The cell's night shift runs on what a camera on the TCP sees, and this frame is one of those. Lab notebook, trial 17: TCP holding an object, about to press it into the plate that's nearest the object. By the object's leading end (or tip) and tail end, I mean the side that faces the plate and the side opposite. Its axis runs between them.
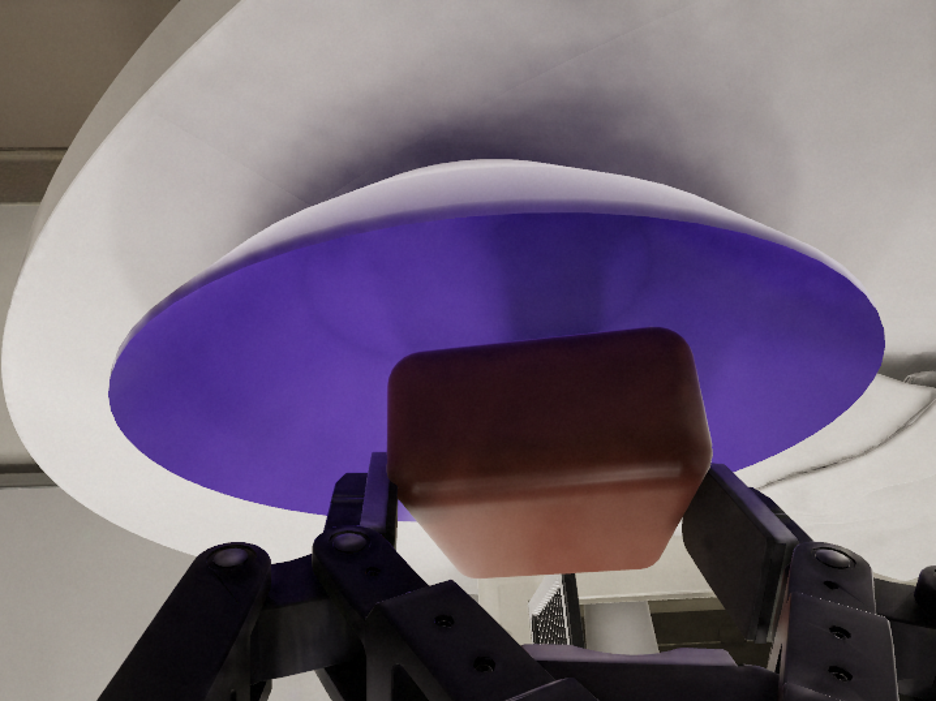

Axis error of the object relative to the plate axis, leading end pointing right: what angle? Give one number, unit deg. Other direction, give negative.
1
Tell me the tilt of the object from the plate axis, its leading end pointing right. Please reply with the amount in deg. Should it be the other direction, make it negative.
1
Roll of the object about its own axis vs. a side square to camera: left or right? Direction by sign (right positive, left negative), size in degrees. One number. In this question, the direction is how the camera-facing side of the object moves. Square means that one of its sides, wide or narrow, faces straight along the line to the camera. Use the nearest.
0
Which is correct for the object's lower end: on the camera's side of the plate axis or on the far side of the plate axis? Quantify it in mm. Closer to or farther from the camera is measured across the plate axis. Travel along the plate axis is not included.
camera's side, 10.9 mm
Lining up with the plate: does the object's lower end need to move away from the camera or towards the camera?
away
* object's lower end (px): [541, 415]
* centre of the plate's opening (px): [486, 431]
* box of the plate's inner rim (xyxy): [118, 213, 875, 517]
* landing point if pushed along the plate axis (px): [540, 412]
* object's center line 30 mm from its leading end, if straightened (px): [553, 524]
